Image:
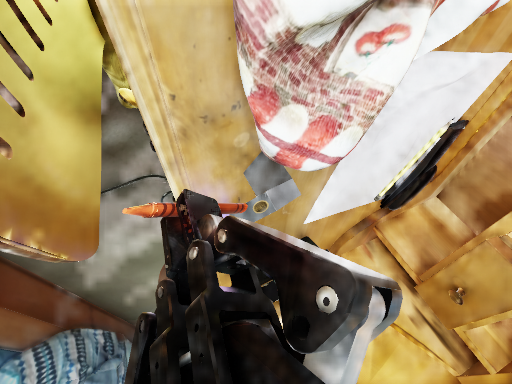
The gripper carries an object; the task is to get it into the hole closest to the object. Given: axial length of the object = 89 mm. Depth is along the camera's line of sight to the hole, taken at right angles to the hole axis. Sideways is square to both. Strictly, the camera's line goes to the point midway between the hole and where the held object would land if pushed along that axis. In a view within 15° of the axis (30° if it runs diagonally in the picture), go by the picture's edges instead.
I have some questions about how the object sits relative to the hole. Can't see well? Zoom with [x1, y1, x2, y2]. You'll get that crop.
[190, 160, 290, 260]
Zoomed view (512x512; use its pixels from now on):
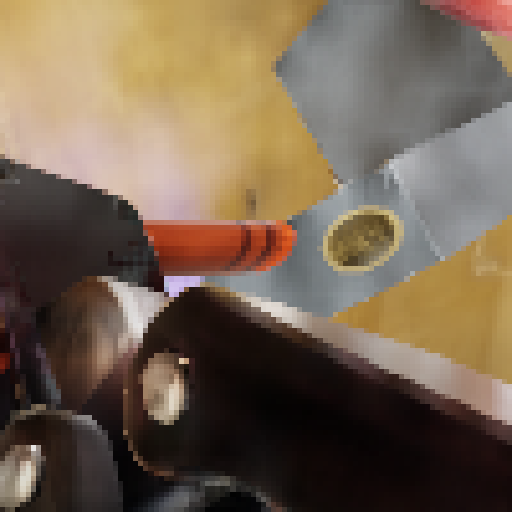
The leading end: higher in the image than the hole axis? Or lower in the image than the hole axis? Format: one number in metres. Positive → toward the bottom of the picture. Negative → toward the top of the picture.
-0.006
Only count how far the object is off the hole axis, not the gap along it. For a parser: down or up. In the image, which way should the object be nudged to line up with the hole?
down
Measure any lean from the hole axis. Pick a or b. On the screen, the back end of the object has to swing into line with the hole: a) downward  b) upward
a
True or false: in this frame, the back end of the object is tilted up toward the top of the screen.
True
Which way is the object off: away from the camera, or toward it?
away
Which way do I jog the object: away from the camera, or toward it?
toward
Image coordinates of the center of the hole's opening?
(361, 240)
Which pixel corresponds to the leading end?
(265, 247)
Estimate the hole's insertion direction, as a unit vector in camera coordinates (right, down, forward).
[0.51, -0.24, 0.82]
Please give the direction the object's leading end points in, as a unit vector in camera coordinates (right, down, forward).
[0.55, 0.04, 0.83]
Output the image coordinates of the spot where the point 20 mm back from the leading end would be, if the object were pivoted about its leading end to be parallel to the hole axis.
(179, 292)
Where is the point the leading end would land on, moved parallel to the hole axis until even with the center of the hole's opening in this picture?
(321, 218)
